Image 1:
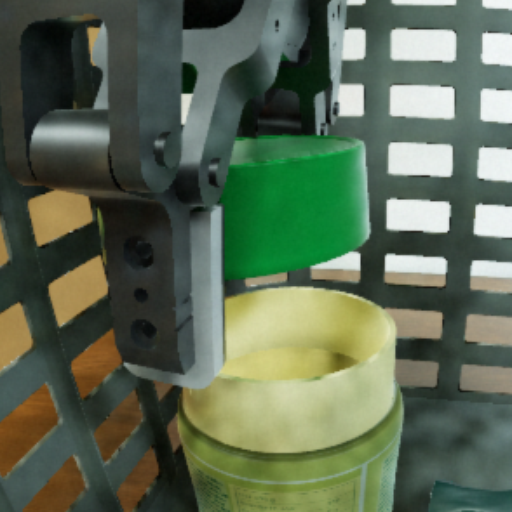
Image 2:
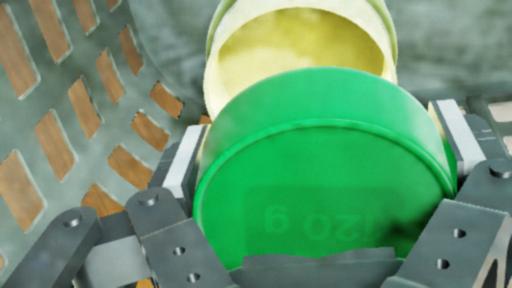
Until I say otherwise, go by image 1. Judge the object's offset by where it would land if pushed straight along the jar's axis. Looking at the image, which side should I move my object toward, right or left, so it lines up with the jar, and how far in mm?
Right, 11.8 mm

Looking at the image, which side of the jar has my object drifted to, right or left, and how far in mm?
Left, 11.8 mm

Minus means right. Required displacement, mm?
-11.8 mm

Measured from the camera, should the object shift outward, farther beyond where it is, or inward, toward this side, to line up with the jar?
Outward

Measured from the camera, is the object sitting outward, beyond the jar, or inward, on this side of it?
Inward

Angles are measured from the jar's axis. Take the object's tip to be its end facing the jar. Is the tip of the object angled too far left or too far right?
Too far right

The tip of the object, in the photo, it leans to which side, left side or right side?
right
